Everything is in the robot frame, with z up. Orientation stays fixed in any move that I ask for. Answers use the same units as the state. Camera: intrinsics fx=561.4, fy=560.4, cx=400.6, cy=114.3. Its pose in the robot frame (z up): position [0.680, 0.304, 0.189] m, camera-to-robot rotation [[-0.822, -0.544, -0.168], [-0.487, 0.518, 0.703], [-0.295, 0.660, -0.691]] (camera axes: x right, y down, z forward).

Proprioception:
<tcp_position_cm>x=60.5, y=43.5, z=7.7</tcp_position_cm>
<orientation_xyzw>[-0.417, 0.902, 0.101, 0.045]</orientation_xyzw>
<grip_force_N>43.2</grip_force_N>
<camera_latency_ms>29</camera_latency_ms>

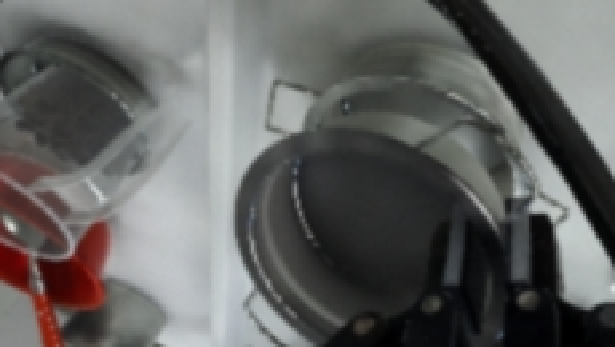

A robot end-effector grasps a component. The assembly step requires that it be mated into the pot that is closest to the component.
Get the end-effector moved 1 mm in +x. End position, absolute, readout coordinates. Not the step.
x=60.6, y=43.5, z=7.7

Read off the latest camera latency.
29 ms
